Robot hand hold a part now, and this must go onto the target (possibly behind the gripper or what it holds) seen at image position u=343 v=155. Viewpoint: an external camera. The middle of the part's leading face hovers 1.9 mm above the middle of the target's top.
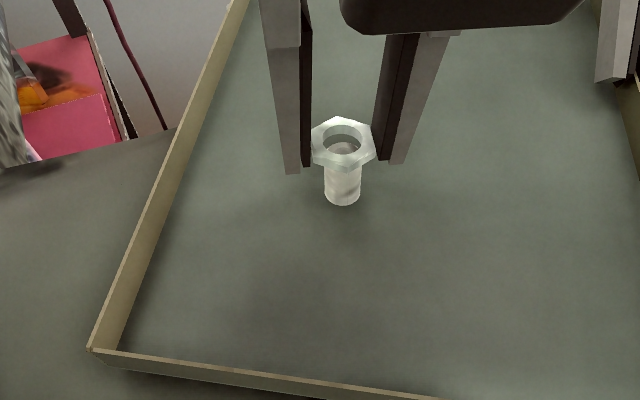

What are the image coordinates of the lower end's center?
[341, 148]

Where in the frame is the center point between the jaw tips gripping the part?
[341, 148]

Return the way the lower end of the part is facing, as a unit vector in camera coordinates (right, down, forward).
[-0.01, 0.60, 0.80]

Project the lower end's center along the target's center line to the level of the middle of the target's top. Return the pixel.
[341, 152]

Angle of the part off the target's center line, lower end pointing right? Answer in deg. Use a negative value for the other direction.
-2

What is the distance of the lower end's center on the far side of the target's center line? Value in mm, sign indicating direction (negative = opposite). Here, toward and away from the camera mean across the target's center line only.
0.9

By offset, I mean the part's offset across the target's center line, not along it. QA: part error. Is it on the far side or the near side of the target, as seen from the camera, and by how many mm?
Far side, 0.9 mm
